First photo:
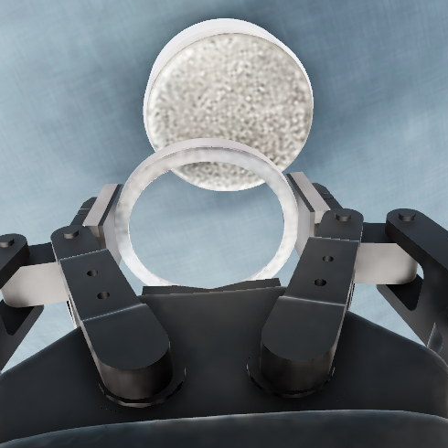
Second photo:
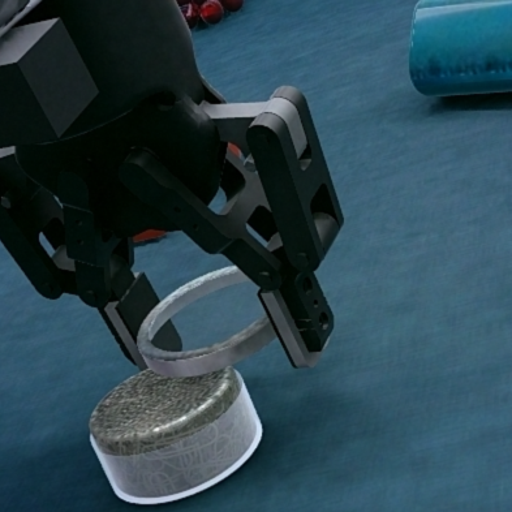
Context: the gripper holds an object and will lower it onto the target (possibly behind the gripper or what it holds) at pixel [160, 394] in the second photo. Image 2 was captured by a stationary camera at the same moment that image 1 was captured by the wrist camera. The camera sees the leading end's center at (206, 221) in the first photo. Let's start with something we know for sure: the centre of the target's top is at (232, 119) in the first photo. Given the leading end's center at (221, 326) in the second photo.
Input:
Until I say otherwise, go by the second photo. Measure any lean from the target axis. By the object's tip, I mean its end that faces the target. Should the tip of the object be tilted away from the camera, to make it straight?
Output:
No
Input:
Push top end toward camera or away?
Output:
away
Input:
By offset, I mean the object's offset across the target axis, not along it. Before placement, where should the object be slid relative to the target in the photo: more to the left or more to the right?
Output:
It should be slid more to the left.
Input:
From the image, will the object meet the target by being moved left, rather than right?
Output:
Yes
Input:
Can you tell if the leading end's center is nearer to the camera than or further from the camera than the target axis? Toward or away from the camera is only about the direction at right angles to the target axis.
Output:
Further
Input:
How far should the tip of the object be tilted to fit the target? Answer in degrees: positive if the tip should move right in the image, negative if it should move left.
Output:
-3°
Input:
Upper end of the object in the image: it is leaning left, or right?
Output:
left
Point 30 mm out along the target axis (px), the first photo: (245, 161)
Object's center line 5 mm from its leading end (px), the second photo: (216, 315)
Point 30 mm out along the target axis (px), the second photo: (128, 323)
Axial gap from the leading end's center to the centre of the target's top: 7 mm
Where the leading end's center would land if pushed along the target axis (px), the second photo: (227, 341)
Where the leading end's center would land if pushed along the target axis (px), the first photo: (205, 211)
